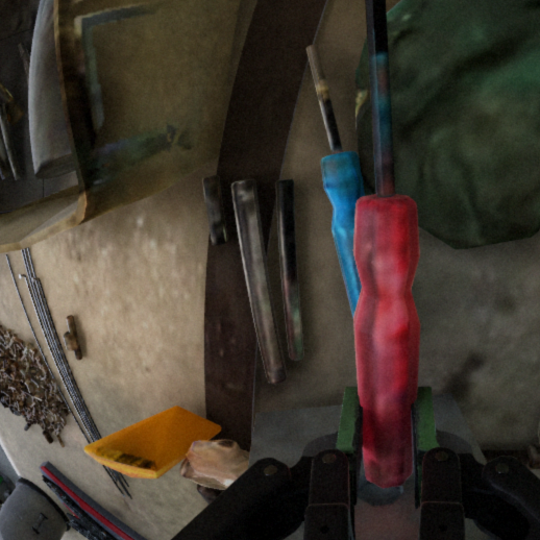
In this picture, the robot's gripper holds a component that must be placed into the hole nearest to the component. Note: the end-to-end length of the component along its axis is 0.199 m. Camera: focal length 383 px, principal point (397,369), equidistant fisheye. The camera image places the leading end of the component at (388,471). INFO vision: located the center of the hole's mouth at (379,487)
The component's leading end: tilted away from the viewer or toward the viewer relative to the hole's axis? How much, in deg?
3° away
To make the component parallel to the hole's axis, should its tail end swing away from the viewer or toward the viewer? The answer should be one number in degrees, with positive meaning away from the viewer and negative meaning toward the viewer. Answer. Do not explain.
3
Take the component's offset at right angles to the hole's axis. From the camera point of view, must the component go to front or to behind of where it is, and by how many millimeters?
To behind, 3 mm
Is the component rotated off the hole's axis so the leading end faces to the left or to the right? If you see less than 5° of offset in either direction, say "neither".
neither
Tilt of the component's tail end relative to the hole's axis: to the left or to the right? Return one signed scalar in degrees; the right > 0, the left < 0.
-1
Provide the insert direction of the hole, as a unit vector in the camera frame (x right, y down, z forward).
[-0.01, 0.85, 0.53]
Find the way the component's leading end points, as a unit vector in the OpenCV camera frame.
[0.00, 0.82, 0.57]
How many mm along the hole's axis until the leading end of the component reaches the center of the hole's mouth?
15 mm
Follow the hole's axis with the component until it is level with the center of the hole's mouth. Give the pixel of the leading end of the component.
(388,492)
